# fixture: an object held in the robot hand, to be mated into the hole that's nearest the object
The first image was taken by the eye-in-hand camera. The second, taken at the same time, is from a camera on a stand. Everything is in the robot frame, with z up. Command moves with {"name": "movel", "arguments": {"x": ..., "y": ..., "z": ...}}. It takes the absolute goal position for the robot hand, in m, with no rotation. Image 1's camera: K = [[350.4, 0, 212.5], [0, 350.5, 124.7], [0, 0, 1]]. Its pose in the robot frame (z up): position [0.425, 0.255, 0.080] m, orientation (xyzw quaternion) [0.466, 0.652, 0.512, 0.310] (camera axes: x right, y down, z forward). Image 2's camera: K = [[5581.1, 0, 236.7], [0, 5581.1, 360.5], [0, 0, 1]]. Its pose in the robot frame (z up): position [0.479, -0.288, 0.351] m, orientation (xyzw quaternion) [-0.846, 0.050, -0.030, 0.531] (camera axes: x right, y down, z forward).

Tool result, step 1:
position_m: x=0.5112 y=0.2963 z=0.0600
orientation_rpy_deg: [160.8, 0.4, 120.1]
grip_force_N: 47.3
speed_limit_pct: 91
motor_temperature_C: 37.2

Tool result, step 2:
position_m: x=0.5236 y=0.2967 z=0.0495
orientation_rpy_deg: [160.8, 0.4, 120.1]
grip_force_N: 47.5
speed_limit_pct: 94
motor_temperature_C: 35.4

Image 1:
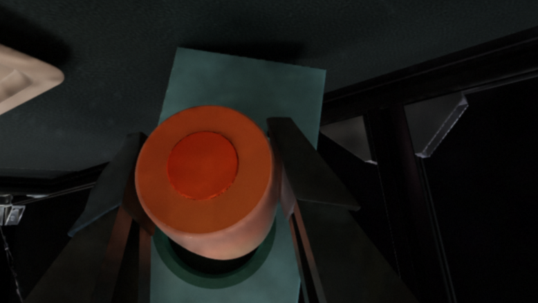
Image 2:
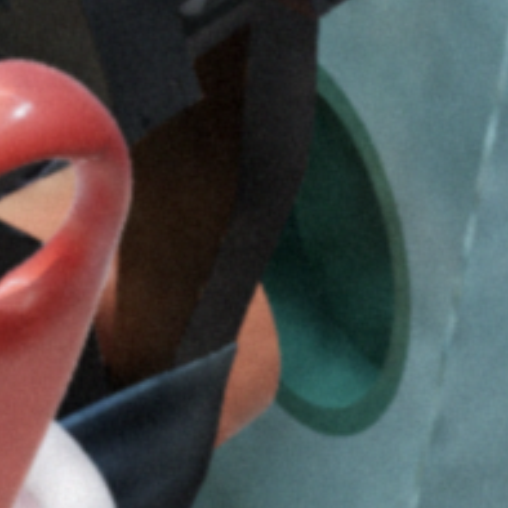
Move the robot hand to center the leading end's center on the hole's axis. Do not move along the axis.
{"name": "movel", "arguments": {"x": 0.5256, "y": 0.2924, "z": 0.0539}}
